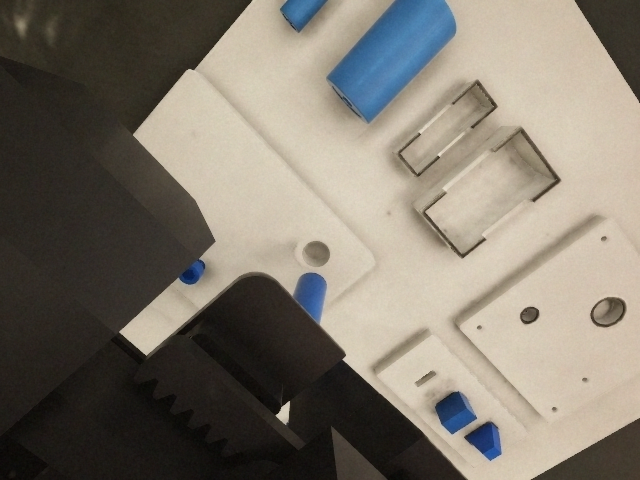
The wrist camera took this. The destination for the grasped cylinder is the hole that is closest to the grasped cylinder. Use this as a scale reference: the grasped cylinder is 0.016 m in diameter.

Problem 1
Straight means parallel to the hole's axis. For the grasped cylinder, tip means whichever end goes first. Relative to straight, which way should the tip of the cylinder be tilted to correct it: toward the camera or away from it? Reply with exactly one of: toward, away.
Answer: away
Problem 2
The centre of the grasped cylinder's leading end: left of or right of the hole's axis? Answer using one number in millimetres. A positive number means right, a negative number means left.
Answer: -0.3
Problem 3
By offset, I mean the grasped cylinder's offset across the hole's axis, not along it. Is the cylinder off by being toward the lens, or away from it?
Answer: Away from the lens, 6.3 mm.
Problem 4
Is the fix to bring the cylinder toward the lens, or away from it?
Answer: Toward the lens, 6.3 mm.
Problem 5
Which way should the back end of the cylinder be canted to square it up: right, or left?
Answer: It should be canted right.
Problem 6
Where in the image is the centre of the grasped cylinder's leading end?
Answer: (312, 285)
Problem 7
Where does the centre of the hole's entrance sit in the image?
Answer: (316, 254)
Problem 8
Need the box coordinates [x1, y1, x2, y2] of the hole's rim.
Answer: [302, 241, 329, 266]
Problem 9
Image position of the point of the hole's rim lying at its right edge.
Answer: (329, 255)
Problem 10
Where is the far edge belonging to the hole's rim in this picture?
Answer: (314, 267)
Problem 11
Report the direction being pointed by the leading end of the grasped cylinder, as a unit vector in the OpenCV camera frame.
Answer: [0.12, -0.40, 0.91]
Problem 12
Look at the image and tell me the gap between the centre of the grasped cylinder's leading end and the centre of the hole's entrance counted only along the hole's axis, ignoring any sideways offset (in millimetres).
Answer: 30.7 mm
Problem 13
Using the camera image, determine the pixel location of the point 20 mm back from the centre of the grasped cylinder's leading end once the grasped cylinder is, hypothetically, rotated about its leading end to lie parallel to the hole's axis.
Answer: (310, 303)
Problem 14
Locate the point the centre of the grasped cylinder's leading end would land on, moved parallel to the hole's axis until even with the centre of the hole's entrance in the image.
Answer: (314, 263)
